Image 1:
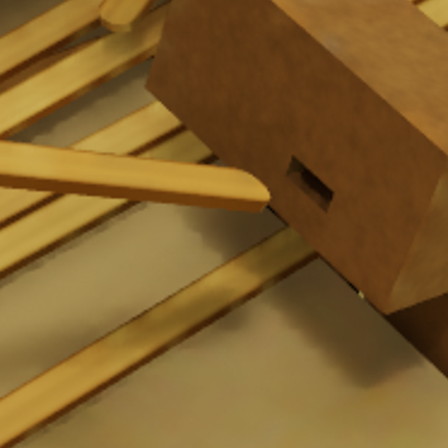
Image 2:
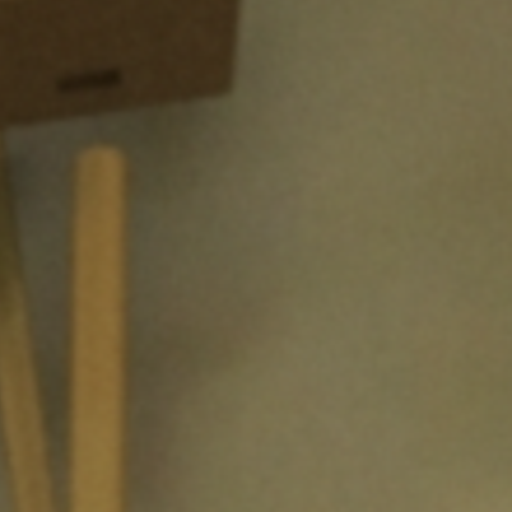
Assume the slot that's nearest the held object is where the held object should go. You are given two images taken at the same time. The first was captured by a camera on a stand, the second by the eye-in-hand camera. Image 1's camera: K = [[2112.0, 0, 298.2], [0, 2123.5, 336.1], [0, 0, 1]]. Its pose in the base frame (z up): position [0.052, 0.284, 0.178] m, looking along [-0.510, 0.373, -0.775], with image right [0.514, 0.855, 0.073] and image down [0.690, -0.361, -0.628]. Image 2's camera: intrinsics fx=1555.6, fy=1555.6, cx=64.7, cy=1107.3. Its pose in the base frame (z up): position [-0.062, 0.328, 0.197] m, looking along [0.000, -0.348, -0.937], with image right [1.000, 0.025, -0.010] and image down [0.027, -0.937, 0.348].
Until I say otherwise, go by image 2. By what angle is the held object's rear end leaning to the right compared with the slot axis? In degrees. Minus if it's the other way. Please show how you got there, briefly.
Leading end at (100, 152)
30 mm back along its center line: (97, 441)
If it were straight, that would be at (139, 482)
The difference has a component of 35.5 px to the left
At about 11.08 px/mm, that's 35.5 / 11.08 = 3.2 mm
Its rear end leans asin(3.2 / 30) = 6° that way, so its leading end points to the right
Answer: -6

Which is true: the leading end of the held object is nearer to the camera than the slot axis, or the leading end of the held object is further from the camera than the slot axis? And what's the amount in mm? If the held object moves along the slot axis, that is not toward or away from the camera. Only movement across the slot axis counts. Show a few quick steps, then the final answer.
Image 2: leading end at (100, 152), slot at (89, 81)
Image 1: leading end at (261, 191), slot at (309, 183)
Let g be the gap along the axis, d the offset away from image 2's camera, and s the offset to the right in image 2
s ≈ 0.2 mm
In image 2 it looks 5.6 mm out along the axis: 0.86 g + 0.5 d = 5.6
In image 1 it looks -0.6 mm across the axis (down is positive): 0.69 d + 0.72 s = -0.6
Solving: g = 7.1 mm, d = -1.1 mm
Answer: 1.1 mm nearer

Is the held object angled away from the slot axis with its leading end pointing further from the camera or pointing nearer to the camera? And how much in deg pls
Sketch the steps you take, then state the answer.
If it were straight, the held object would be seen about 62° from end-on
It's seen about 46° from end-on
Its rear end leans 62 - 46 = 16° nearer to the camera, so its leading end points further from the camera
Answer: 16° further

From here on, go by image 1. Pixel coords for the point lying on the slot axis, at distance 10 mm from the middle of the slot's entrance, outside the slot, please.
(234, 206)

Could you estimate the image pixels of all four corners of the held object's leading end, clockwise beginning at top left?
(251, 171), (277, 201), (270, 212), (244, 181)

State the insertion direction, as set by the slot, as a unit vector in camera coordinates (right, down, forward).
[0.71, -0.26, 0.66]

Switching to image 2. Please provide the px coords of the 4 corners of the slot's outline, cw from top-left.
(55, 78), (122, 67), (123, 84), (57, 94)

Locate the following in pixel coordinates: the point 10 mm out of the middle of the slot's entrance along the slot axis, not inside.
(102, 191)

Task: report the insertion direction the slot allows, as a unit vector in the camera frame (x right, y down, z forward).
[-0.12, -0.99, -0.05]

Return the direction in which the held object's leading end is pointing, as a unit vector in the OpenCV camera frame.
[0.01, -0.98, 0.21]

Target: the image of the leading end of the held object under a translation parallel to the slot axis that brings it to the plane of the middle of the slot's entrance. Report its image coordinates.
(91, 73)

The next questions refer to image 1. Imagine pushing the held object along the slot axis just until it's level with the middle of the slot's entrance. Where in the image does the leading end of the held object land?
(314, 176)

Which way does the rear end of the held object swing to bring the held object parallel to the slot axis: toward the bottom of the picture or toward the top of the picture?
Down
